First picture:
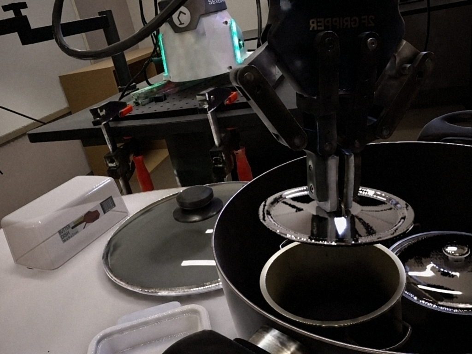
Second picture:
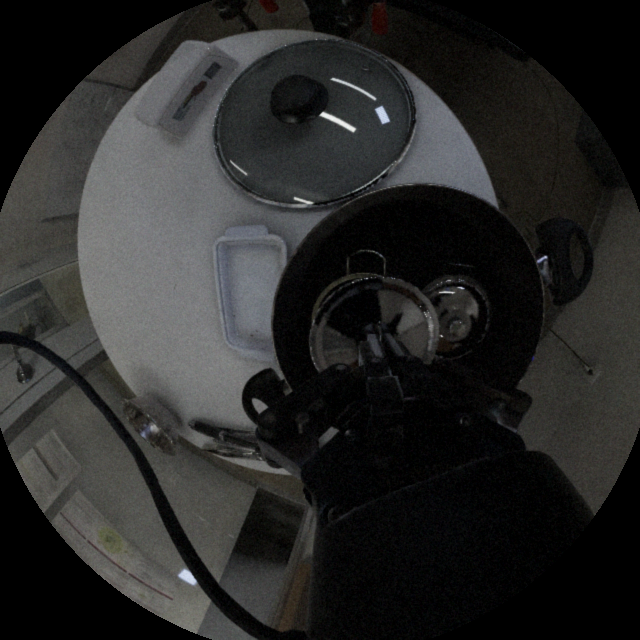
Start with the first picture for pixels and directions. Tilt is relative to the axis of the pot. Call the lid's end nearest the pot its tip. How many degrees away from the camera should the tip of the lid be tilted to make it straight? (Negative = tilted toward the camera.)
6.5°
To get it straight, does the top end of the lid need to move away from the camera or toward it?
Toward
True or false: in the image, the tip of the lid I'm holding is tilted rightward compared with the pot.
False
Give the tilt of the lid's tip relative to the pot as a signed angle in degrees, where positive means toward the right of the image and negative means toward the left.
-6.4°
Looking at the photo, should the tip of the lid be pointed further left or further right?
It should be pointed further right.
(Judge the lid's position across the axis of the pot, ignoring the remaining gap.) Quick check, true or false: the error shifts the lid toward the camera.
False
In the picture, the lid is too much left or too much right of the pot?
Too much right
